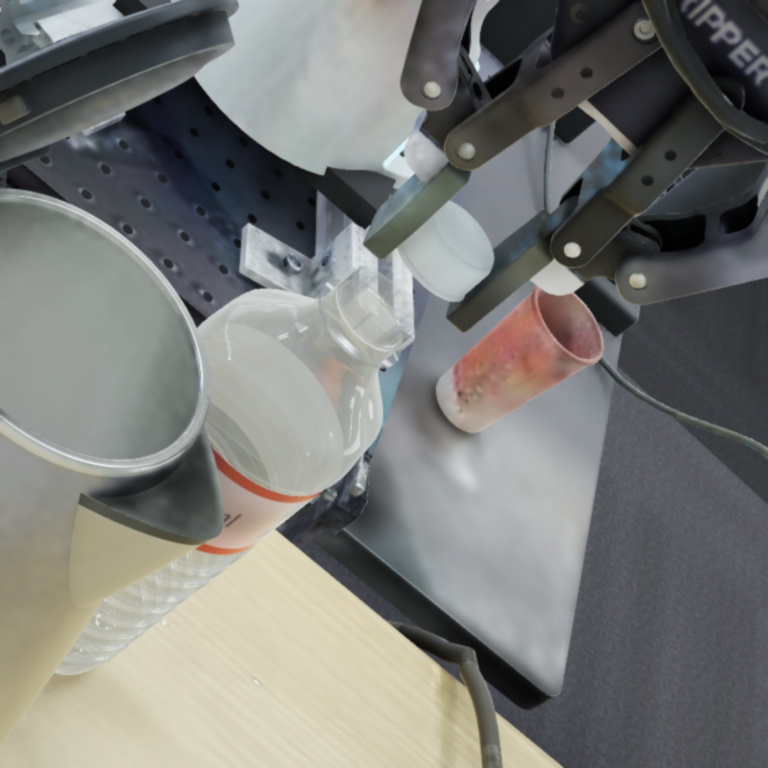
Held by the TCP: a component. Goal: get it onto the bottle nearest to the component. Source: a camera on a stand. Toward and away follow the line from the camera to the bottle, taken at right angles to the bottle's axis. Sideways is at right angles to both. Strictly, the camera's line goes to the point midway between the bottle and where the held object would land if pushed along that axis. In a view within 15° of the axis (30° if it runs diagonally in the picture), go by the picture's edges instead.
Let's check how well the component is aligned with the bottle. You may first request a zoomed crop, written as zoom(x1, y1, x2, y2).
zoom(310, 180, 490, 360)
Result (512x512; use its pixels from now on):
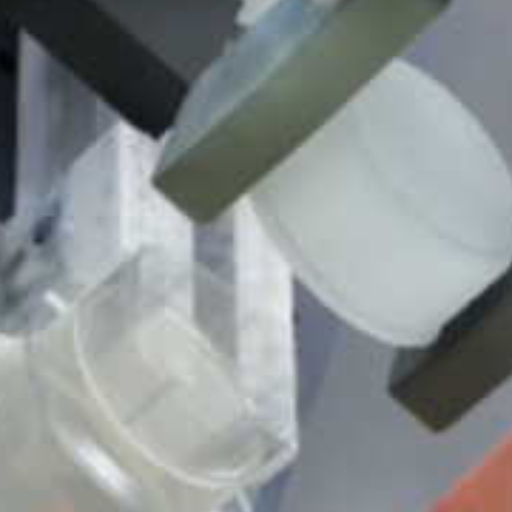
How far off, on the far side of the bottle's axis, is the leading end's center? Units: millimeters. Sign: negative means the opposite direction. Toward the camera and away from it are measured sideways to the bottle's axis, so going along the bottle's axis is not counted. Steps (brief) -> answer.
Leading end at x=348, y=226, bottle at x=217, y=344
Gap along the axis ≈ 18.2 mm
Pushed straight on, it lands at x=230, y=330
Its miss has a component of 19.0 px away from the camera
Scale that way ≈ 5.12 px/mm
Offset = 19.0 / 5.12 = 3.7 mm
Answer: +3.7
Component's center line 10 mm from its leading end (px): x=416, y=168
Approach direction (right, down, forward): [-0.64, 0.53, 0.55]
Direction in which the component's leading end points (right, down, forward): [-0.65, 0.52, 0.55]
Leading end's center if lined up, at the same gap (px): x=336, y=240
